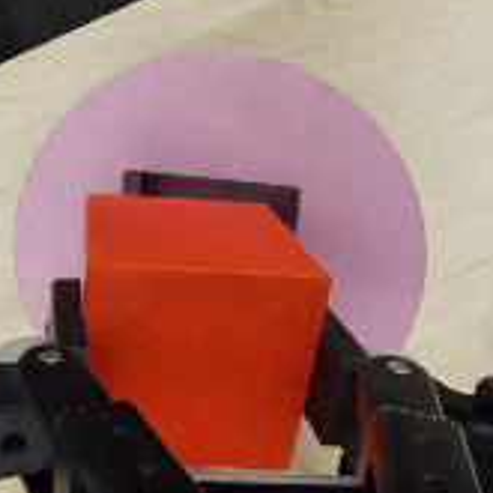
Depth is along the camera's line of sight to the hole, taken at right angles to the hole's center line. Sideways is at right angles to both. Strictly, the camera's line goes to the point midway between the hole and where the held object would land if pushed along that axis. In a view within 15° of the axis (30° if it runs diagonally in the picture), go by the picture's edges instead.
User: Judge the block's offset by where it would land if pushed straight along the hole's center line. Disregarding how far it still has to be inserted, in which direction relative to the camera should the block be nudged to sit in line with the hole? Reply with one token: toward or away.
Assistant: toward
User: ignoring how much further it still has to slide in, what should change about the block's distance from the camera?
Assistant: make it closer
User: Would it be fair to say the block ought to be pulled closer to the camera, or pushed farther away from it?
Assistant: pulled
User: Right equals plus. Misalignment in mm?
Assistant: -5.6 mm
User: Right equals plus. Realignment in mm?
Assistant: 5.6 mm
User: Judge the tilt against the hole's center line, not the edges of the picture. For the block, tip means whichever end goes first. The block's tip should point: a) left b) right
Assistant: b
